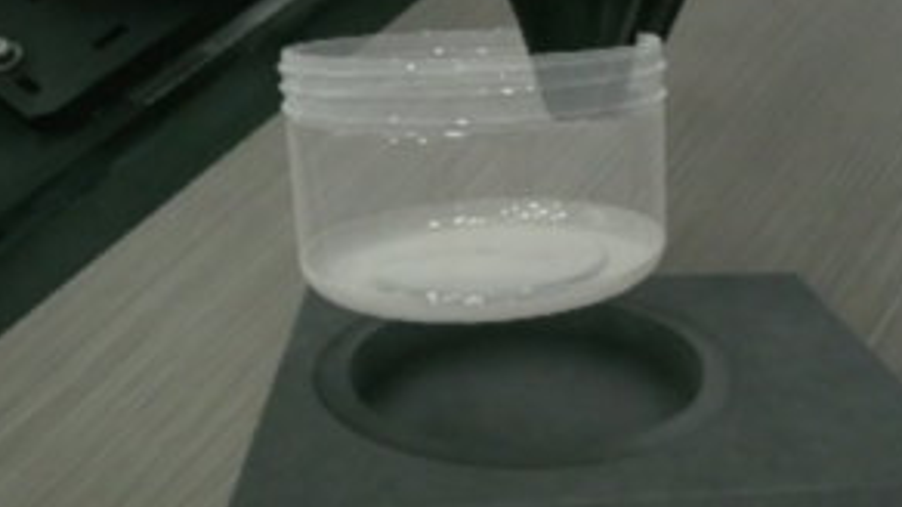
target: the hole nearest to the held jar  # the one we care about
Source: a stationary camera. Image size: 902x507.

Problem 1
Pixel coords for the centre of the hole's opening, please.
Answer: (529, 359)
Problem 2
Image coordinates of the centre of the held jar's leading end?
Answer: (488, 269)
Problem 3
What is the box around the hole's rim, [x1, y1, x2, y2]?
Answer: [348, 295, 705, 448]
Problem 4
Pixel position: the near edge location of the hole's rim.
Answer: (532, 449)
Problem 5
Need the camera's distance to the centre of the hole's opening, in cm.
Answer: 23.9 cm
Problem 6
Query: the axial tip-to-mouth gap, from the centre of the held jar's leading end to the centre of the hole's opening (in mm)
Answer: 21.8 mm
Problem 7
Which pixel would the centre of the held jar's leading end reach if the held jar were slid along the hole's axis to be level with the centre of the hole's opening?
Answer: (487, 356)
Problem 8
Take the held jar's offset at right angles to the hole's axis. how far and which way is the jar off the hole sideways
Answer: 9.9 mm left
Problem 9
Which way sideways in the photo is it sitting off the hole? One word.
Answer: left
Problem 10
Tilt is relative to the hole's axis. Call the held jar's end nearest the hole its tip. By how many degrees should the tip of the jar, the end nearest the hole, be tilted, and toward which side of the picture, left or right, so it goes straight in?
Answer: 4° to the left
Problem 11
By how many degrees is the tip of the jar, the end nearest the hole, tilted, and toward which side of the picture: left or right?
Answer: 4° to the right
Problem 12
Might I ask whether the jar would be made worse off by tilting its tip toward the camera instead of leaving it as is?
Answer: Yes
